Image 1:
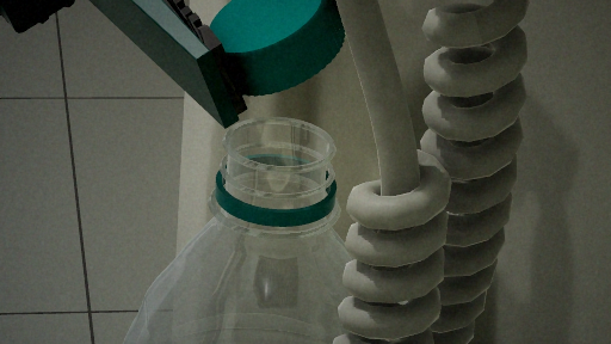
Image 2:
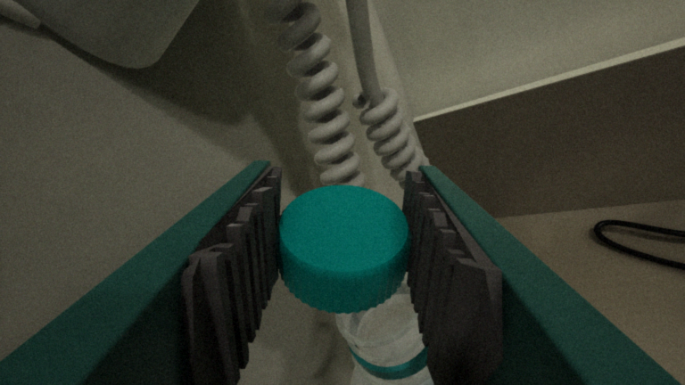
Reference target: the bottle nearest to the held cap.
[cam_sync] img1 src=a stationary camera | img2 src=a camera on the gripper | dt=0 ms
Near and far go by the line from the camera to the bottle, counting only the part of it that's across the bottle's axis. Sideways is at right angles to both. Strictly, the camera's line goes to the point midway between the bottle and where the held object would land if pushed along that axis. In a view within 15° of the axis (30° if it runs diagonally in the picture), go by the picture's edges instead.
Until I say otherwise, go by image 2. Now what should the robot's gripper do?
Swing the held cap's top 22.6° left and 15.4° away from the camera, pivoting on its leading end. Move the held cap 2 mm right and 3 mm away from the camera. Then push it straight on.
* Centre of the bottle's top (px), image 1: (279, 141)
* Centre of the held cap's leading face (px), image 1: (283, 53)
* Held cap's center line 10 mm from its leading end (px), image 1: (267, 20)
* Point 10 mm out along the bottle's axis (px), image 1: (282, 104)
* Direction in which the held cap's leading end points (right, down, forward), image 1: [0.37, 0.75, 0.55]
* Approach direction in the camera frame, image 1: [-0.08, 0.88, 0.47]
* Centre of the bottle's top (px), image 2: (377, 299)
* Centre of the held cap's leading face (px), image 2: (342, 256)
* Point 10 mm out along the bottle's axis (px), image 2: (363, 277)
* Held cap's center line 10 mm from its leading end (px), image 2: (343, 227)
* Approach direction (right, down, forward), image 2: [0.42, 0.78, 0.46]
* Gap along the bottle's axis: 22 mm
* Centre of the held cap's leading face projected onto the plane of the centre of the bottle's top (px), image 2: (375, 309)
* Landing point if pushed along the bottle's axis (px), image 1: (277, 135)
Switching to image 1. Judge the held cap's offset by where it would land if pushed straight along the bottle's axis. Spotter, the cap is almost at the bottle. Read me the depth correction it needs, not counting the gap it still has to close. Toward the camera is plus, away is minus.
+3 mm
